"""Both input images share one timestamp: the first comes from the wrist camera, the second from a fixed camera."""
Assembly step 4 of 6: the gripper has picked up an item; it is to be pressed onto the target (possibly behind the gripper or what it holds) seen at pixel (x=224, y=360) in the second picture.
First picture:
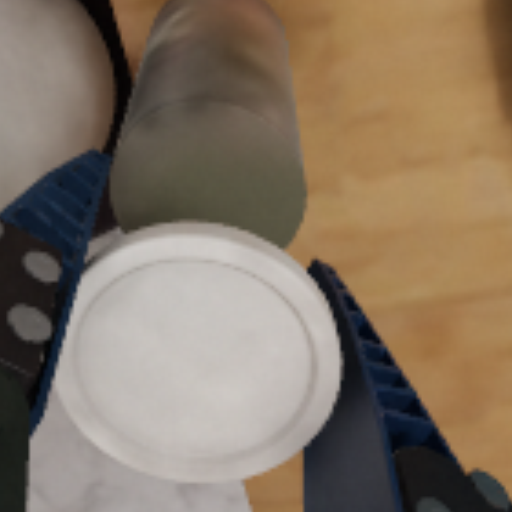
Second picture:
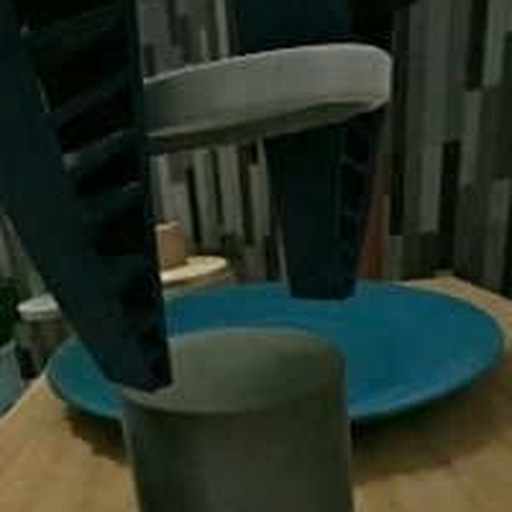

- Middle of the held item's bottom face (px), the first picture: (194, 342)
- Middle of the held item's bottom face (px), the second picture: (225, 135)
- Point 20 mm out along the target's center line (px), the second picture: (212, 243)
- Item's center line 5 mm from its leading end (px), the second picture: (222, 96)

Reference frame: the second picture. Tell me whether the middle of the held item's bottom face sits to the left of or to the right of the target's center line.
Right

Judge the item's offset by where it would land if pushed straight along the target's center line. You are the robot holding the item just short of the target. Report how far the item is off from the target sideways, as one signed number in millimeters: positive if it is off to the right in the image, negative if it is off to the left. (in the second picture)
+3.5 mm
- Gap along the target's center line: 35.0 mm
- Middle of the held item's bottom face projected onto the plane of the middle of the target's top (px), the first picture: (206, 210)
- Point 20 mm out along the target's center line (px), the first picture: (200, 258)
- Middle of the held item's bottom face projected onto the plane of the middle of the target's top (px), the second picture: (245, 360)
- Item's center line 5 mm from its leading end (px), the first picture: (193, 367)
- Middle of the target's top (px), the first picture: (206, 193)
